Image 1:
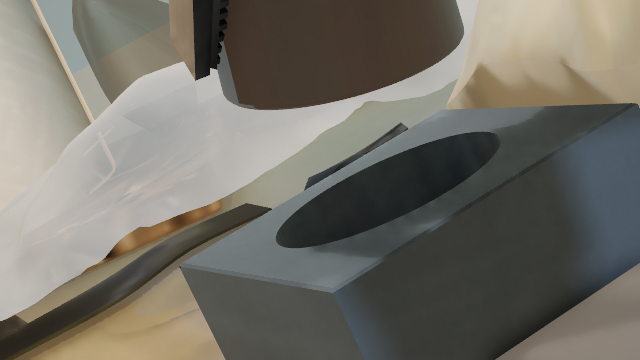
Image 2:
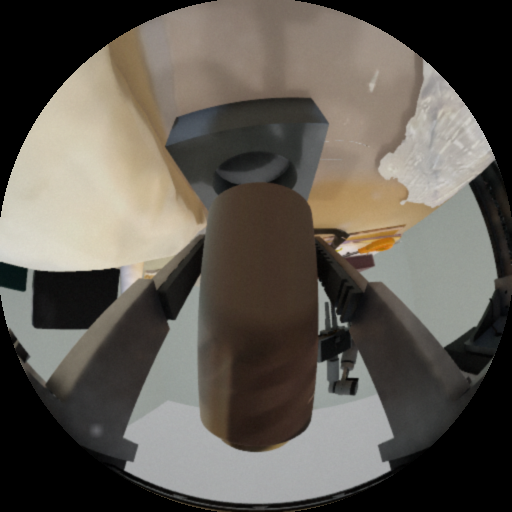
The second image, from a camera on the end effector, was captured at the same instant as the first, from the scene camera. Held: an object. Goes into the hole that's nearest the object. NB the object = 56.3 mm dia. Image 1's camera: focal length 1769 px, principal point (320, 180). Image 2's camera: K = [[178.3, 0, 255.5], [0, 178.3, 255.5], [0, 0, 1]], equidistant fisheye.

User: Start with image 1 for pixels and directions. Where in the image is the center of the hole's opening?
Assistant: (387, 188)
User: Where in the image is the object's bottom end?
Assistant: (344, 64)
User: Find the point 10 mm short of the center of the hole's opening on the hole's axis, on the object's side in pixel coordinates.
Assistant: (369, 150)
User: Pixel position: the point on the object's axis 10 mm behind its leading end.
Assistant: (333, 23)
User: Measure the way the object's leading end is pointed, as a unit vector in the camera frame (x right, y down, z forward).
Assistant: [0.26, 0.91, 0.33]
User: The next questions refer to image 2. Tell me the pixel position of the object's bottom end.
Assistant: (260, 218)
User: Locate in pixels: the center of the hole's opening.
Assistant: (255, 182)
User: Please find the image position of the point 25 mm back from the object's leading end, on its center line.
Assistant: (259, 260)
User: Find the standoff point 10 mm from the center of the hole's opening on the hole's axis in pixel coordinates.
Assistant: (256, 194)
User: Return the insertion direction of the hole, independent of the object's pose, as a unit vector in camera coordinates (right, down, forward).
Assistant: [-0.09, -0.96, 0.26]
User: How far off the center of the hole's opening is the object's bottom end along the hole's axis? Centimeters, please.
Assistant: 3.2 cm
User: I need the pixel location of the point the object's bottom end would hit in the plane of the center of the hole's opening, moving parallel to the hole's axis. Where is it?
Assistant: (254, 174)
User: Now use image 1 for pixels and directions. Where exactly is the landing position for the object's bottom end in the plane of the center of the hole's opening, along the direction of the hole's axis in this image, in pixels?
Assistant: (402, 190)
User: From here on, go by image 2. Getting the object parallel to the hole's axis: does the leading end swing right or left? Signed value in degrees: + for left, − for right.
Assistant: +6
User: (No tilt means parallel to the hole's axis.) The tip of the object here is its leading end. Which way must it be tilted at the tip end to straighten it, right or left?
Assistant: left
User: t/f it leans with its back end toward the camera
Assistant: true
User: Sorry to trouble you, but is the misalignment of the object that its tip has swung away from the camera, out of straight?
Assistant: Yes
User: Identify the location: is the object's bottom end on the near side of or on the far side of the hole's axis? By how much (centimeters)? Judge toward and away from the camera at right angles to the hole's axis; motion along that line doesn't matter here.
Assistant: 0.9 cm to the near side
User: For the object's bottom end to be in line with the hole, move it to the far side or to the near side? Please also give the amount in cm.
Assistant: 0.9 cm to the far side
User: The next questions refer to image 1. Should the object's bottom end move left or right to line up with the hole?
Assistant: Left
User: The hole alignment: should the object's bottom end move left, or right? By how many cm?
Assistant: 0.3 cm left
